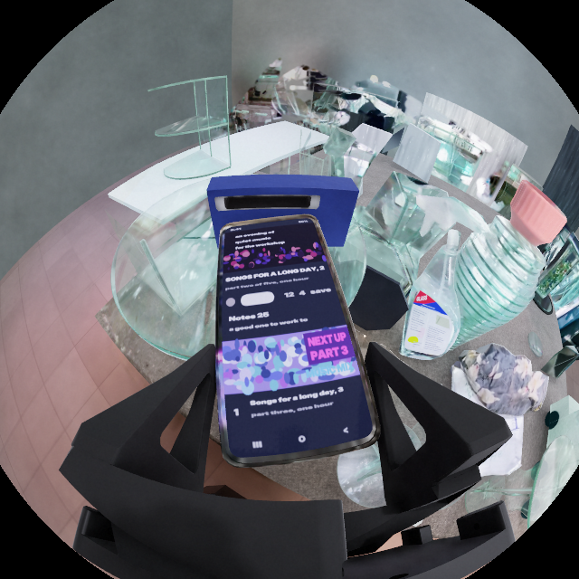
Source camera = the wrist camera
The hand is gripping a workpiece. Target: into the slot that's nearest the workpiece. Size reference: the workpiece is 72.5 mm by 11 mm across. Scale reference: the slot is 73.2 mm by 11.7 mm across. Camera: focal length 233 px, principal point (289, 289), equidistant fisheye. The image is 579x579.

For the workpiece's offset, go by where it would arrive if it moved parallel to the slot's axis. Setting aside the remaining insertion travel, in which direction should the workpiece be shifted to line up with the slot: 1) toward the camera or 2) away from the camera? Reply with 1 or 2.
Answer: 1

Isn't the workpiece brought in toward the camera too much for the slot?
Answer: No

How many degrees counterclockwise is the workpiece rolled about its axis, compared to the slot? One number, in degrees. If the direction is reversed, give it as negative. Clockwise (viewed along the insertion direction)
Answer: +4

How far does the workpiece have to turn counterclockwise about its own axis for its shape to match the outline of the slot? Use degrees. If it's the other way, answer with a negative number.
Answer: -4

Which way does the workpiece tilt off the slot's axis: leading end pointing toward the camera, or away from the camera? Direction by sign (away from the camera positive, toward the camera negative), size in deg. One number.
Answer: -2

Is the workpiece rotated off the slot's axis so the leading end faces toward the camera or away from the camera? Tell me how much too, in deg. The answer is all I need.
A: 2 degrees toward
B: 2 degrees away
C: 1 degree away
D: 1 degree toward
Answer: A

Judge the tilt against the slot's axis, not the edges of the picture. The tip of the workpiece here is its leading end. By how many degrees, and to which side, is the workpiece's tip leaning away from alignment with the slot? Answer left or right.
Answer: 3 degrees, left

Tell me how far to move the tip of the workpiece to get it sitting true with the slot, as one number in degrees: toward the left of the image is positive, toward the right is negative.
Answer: -3°

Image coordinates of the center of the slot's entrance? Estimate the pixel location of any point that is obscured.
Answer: (267, 201)

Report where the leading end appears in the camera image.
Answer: (268, 222)

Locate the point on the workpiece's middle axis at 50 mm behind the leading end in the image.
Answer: (275, 273)

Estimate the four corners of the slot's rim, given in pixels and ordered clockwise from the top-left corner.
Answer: (223, 197), (311, 196), (309, 207), (225, 209)

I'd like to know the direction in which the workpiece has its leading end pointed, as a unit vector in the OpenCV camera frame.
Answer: [-0.15, -0.81, 0.56]

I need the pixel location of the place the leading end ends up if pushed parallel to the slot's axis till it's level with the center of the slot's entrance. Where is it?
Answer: (267, 204)

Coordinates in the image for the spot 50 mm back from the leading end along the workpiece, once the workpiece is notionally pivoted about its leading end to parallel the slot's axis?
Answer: (270, 271)
